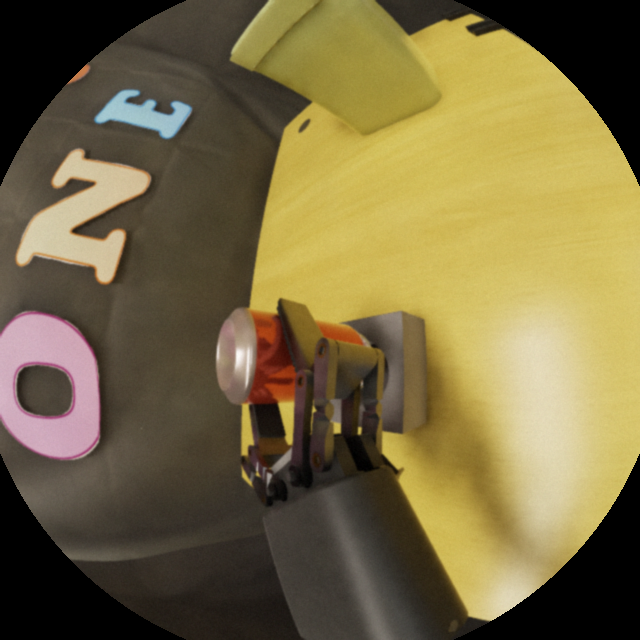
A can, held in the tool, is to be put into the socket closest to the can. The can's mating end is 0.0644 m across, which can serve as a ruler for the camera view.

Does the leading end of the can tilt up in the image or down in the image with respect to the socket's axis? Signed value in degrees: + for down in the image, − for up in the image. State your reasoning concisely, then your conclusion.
Leading end at (351, 361)
50 mm back along its center line: (306, 359)
If it were straight, that would be at (308, 359)
The difference has a component of 0.5 px down in the image
At about 1.29 px/mm, that's 0.5 / 1.29 = 0.4 mm
Its rear end leans asin(0.4 / 50) = 0° that way
Answer: 0
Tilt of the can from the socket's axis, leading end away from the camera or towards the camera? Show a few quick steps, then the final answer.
Leading end at (351, 361)
50 mm back along its center line: (306, 359)
If it were straight, that would be at (308, 359)
The difference has a component of 2.6 px away from the camera
At about 0.81 px/mm, that's 2.6 / 0.81 = 3.2 mm
Its rear end leans asin(3.2 / 50) = 4° that way, so its leading end points towards the camera
Answer: towards
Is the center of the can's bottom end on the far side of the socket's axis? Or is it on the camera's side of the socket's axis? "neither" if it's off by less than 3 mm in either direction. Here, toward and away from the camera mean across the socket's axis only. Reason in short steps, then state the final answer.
Leading end at (351, 361), socket at (360, 373)
Gap along the axis ≈ 25.7 mm
Pushed straight in, it lands at (368, 362)
Its miss has a component of 7.6 px towards the camera
Scale that way ≈ 0.79 px/mm
Offset = 7.6 / 0.79 = 9.6 mm
Answer: camera's side
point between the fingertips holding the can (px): (271, 336)
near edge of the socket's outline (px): (388, 373)
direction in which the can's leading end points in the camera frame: [0.79, 0.14, 0.60]
